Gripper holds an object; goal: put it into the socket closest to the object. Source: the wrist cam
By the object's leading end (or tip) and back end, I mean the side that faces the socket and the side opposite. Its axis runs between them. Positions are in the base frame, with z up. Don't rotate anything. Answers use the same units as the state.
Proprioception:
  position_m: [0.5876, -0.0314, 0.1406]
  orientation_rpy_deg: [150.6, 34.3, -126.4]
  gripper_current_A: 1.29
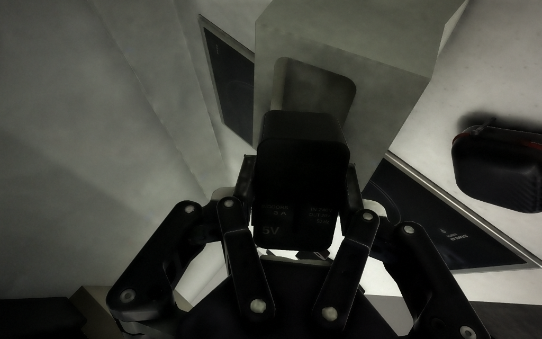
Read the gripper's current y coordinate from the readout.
-0.0314

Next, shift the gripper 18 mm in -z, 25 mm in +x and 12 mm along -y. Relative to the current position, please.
[0.0250, -0.0120, -0.0180]

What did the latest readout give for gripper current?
1.29 A
